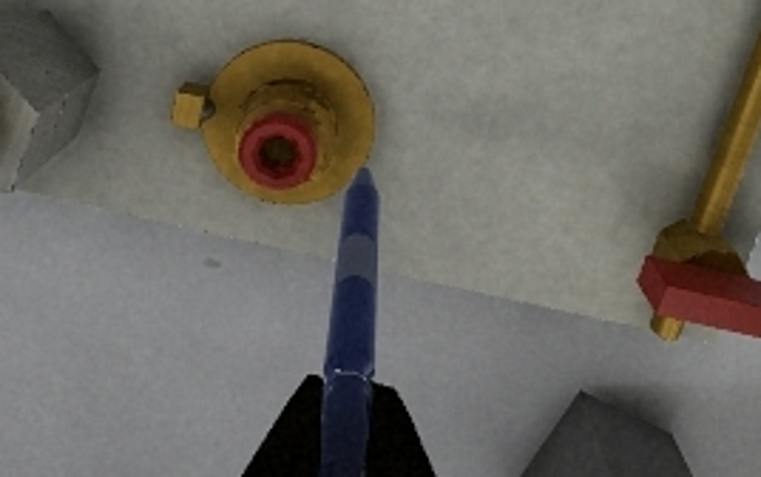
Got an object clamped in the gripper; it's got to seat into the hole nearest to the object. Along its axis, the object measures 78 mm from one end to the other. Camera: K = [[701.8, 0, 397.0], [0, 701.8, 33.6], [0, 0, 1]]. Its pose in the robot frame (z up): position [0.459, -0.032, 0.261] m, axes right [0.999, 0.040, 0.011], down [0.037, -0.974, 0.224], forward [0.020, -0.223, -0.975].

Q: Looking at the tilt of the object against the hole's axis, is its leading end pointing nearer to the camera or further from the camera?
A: nearer
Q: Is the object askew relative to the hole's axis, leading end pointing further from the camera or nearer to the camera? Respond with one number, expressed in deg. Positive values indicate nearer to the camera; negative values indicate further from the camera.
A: +6
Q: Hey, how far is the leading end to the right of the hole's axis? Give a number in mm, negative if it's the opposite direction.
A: +20.0
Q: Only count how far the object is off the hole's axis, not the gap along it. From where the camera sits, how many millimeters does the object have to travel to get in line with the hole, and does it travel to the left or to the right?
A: 20.0 mm, to the left
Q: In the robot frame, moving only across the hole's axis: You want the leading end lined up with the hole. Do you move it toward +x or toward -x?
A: -x
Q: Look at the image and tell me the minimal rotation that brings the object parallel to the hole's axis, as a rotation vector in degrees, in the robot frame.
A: [-6, 0, 0]
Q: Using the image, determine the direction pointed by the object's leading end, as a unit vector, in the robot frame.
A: [0.00, 0.11, -0.99]
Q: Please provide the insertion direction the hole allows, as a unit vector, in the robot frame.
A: [0.00, 0.00, -1.00]
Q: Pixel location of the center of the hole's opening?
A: (276, 156)
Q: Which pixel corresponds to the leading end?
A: (363, 173)
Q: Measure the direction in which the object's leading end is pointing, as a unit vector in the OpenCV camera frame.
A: [-0.01, -0.33, 0.95]
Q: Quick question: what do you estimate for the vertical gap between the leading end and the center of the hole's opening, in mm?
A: 1.7 mm
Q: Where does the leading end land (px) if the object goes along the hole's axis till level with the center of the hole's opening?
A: (363, 170)
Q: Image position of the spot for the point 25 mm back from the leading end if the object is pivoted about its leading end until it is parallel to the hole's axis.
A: (358, 227)
